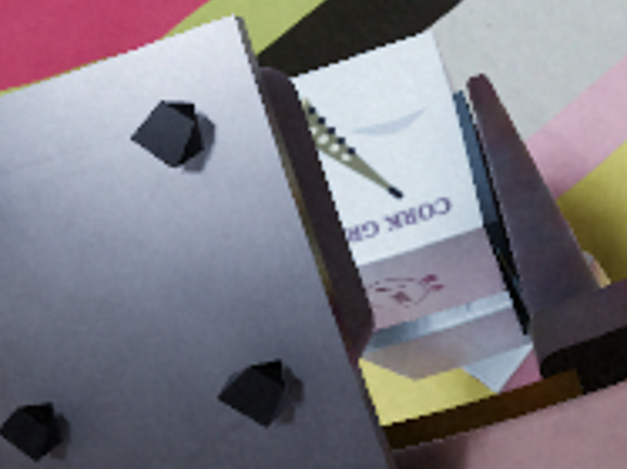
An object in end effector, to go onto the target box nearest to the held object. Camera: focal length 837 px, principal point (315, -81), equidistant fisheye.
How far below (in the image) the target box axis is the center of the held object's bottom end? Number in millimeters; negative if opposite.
0.6
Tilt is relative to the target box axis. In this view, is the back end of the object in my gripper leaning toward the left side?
No
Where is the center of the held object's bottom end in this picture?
(407, 230)
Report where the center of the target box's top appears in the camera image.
(417, 235)
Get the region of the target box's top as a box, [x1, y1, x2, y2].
[321, 115, 532, 357]
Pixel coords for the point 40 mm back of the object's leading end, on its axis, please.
(349, 153)
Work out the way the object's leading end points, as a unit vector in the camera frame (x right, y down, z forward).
[0.33, 0.63, 0.70]
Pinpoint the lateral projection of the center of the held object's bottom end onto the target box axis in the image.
(408, 227)
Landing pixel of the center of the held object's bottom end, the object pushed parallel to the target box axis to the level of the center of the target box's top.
(416, 237)
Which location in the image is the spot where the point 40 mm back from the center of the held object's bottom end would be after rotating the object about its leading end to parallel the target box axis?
(317, 155)
